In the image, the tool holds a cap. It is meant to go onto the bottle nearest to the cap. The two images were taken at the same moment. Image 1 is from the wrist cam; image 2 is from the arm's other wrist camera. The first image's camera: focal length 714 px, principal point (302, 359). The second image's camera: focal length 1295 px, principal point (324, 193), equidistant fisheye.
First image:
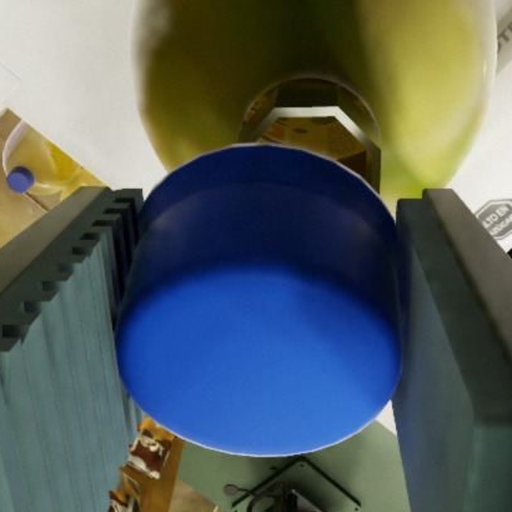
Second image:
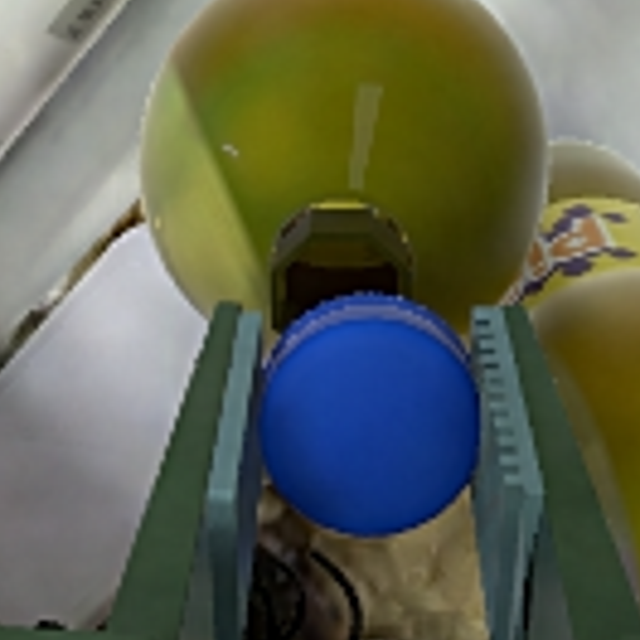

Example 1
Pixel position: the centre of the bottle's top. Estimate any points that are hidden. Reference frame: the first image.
(306, 181)

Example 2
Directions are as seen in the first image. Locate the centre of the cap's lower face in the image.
(267, 262)

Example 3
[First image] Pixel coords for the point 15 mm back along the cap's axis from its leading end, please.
(259, 354)

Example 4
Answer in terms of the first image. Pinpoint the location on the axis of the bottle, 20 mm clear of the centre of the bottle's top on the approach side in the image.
(304, 231)

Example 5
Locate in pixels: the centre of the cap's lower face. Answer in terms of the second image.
(369, 403)

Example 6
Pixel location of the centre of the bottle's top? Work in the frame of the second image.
(342, 299)

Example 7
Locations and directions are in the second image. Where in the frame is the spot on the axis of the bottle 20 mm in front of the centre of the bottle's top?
(341, 344)

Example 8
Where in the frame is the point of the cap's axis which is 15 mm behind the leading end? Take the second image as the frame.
(371, 426)

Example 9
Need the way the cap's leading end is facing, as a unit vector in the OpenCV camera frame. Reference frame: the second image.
[0.02, -0.04, 1.00]

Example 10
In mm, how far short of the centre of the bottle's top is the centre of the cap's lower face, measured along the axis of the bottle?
36 mm

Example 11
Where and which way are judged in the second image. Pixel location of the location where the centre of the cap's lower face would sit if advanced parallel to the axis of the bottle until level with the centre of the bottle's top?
(366, 314)

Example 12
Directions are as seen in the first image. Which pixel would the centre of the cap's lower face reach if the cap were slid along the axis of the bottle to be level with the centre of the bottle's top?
(280, 165)

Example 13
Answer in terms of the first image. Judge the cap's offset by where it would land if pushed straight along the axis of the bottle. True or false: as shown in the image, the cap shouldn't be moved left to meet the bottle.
True

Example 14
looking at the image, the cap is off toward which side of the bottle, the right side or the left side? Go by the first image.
the left side

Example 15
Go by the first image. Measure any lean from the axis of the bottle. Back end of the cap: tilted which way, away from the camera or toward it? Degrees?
Away from the camera, 13°

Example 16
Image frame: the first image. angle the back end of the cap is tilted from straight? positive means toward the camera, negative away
-13°

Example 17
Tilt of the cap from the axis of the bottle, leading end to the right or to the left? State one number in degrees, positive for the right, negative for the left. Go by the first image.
-1

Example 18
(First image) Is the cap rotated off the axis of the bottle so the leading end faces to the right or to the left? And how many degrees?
left, 1°

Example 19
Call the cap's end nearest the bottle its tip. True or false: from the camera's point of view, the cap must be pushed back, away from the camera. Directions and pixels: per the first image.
True

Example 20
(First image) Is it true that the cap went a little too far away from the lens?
No
